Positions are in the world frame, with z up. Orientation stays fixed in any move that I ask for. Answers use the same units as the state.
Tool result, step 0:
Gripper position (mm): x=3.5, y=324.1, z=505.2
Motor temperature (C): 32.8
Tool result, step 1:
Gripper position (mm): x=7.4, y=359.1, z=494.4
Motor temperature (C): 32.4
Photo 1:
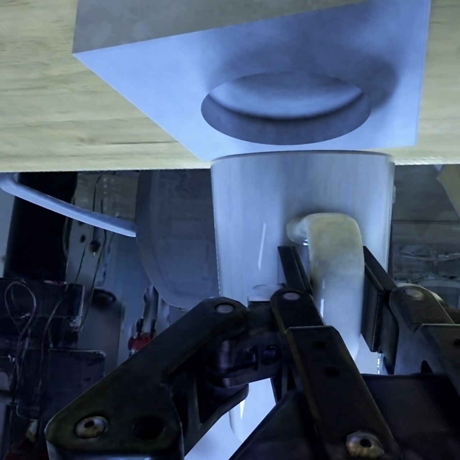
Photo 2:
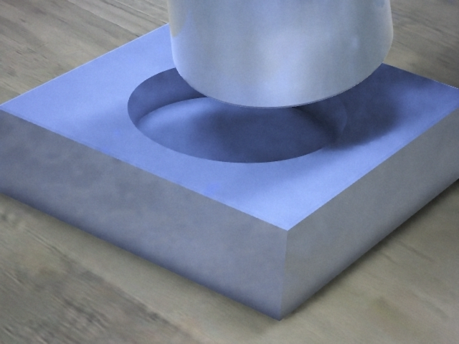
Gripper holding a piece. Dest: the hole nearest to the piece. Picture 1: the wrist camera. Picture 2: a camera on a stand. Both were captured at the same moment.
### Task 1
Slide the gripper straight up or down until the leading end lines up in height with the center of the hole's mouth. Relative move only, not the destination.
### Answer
x=0.0, y=0.0, z=-28.1

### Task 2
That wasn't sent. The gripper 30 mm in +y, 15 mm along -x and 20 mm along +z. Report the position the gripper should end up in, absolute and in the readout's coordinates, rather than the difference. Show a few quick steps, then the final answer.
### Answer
Now at x=7.4, y=359.1, z=494.4
Move by x=-15.0, y=30.0, z=20.0
x: 7.4 - 15.0 = -7.6
y: 359.1 + 30.0 = 389.1
z: 494.4 + 20.0 = 514.4
So: x=-7.6, y=389.1, z=514.4
